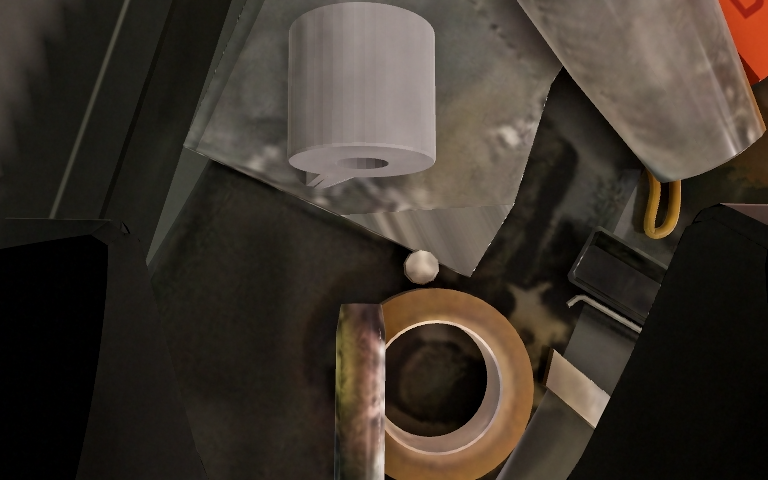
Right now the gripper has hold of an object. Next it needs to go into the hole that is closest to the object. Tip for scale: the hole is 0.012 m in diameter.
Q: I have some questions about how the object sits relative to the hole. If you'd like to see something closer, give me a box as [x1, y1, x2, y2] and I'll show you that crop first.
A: [190, 90, 580, 480]
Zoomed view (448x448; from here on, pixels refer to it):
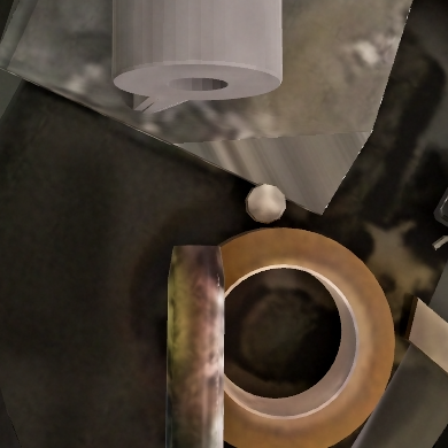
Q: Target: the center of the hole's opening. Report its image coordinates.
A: (197, 84)
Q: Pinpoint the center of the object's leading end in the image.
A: (196, 246)
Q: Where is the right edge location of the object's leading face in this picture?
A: (221, 246)
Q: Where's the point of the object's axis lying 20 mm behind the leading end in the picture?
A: (195, 353)
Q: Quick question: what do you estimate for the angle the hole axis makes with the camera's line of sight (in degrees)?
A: 78°
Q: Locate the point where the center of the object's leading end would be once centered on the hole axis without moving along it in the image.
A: (197, 247)
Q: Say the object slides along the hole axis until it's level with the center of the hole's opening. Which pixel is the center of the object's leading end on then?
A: (197, 87)
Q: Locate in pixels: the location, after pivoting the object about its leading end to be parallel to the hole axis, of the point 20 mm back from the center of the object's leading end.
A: (196, 351)
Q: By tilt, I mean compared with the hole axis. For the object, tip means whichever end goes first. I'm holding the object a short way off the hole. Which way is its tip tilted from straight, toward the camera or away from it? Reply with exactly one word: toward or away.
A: away
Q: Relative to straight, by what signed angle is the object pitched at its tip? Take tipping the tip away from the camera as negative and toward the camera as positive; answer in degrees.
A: -5°
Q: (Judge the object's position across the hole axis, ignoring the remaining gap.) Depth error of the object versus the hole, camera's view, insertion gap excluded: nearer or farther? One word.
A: farther
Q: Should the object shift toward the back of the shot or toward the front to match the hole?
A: Toward the front
